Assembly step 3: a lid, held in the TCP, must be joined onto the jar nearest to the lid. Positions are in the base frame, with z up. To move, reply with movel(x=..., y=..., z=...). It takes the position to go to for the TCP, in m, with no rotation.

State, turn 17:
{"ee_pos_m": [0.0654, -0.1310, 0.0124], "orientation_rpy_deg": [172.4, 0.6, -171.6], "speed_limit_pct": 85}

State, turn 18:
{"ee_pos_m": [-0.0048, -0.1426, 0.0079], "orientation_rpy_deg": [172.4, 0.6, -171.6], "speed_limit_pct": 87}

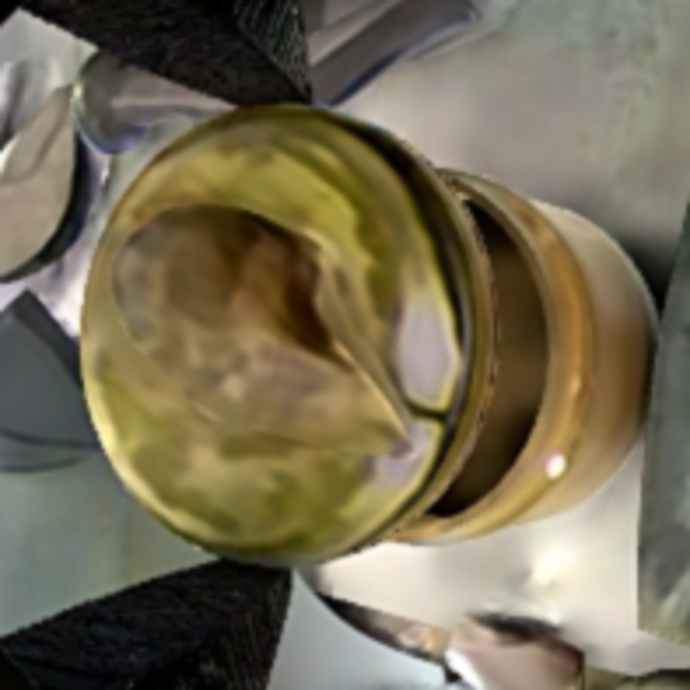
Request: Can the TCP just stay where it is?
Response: movel(x=-0.0048, y=-0.1426, z=0.0079)
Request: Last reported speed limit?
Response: 87%
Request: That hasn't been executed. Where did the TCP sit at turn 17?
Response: [0.0654, -0.1310, 0.0124]
